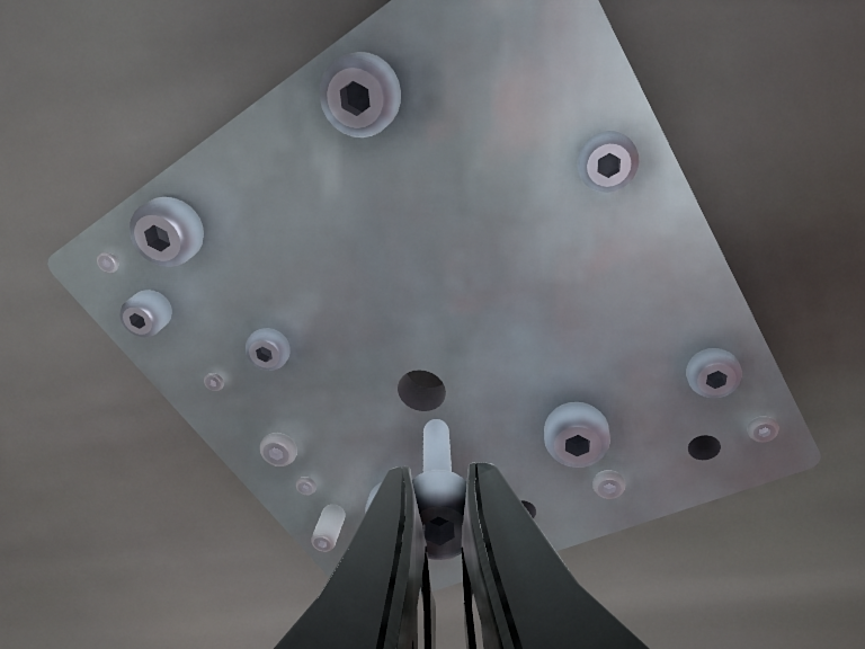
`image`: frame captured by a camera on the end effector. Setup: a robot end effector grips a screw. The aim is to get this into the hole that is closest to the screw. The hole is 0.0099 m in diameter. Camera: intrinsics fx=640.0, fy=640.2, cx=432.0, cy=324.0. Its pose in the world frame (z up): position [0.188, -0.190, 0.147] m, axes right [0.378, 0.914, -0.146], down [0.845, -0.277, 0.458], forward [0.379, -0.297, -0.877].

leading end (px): (436, 429)
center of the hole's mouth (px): (421, 391)
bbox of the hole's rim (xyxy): [397, 370, 445, 411]
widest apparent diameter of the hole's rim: 49 px
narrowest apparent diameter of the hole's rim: 40 px
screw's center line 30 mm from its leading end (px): (439, 525)
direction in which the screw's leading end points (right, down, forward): [-0.01, -0.32, 0.95]
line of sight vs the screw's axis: 28°
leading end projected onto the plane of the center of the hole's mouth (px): (442, 404)
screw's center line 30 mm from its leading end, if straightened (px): (408, 547)
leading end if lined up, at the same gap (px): (414, 415)

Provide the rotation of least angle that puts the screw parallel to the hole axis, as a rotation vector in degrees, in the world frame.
[12, 5, 0]

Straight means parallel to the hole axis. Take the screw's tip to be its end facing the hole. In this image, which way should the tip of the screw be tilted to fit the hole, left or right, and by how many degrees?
Right, 7 degrees

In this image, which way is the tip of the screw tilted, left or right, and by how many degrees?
Left, 7 degrees

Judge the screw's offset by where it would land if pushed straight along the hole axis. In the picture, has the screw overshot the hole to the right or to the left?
It has overshot to the right.

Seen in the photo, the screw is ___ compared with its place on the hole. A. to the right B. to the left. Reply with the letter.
A

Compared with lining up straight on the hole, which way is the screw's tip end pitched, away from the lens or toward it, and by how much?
Away from the lens, 11°

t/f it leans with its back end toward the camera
true

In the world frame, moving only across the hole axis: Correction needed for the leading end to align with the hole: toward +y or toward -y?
-y

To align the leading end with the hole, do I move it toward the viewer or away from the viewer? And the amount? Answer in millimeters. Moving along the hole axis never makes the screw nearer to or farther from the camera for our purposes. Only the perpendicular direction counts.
toward, 1.9 mm

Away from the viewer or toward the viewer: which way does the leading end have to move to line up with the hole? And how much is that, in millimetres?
toward, 1.9 mm
